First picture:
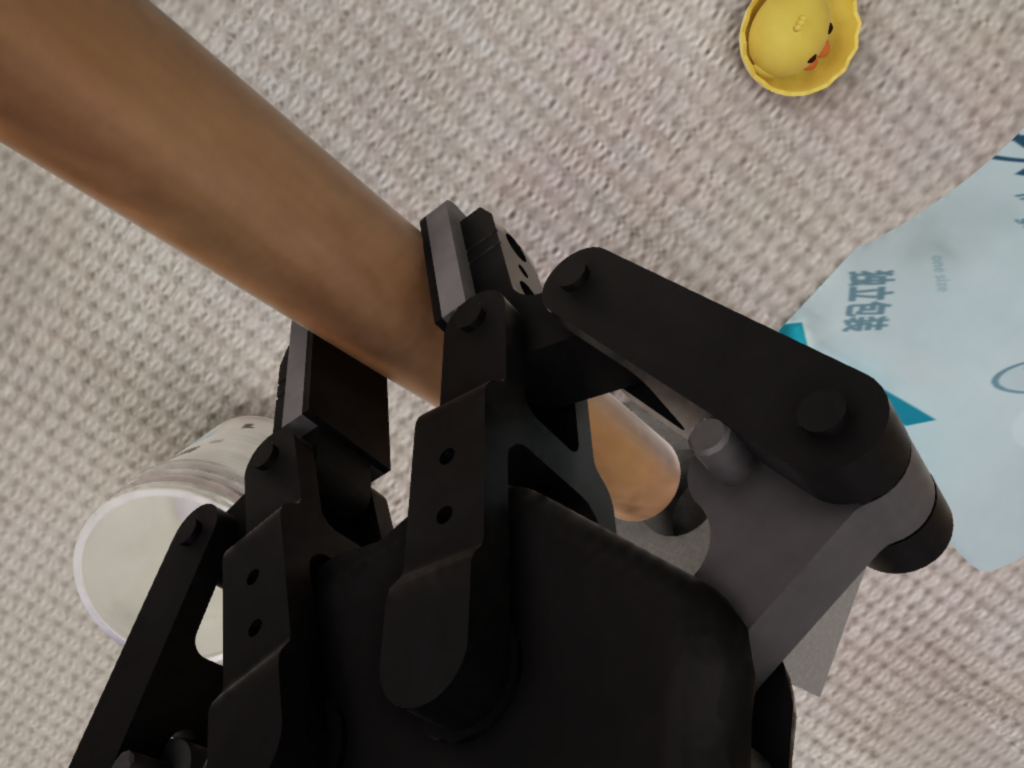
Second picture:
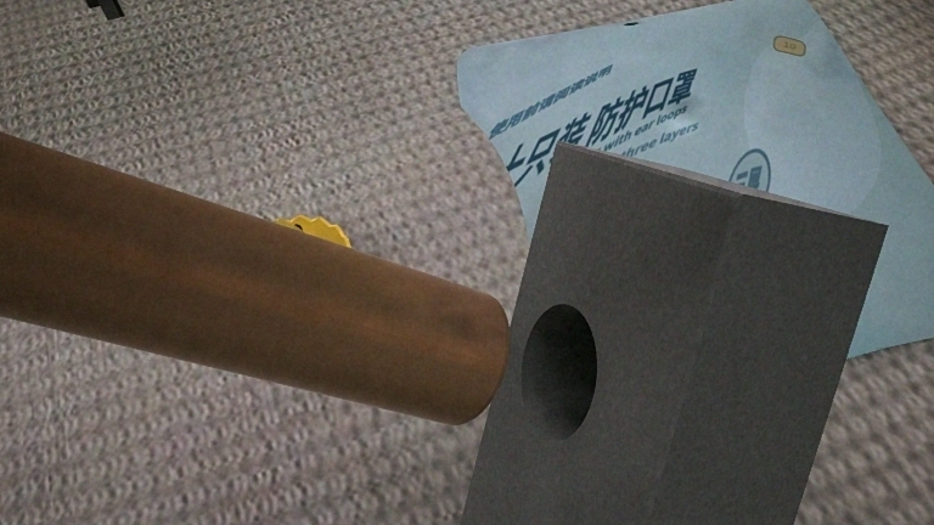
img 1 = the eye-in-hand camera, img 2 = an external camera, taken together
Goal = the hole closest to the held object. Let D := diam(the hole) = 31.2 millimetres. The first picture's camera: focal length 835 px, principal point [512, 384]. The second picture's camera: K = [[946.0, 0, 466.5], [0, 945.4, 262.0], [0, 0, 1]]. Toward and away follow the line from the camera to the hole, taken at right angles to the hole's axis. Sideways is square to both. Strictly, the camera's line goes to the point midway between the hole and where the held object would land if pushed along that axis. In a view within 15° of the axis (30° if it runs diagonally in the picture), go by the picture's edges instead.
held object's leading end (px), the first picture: [638, 477]
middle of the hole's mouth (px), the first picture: [677, 491]
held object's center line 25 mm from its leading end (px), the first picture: [604, 452]
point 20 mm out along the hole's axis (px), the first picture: [646, 469]
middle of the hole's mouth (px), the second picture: [556, 371]
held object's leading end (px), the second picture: [472, 359]
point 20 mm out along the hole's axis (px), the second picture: [480, 364]
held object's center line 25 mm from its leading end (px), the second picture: [370, 330]
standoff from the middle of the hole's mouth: 25 mm
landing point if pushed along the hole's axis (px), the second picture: [569, 368]
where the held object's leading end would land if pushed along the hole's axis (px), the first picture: [678, 505]
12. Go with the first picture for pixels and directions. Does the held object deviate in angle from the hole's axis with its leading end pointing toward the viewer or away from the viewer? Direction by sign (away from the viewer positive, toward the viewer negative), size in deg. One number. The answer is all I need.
10
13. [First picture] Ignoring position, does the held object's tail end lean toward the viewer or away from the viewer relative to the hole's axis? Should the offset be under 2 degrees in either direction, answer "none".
toward
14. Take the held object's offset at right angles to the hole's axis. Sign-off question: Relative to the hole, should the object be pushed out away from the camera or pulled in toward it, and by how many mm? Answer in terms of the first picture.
Out away from the camera, 3 mm
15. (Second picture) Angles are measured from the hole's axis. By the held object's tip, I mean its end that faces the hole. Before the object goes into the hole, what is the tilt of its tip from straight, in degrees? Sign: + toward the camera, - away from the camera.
-5°
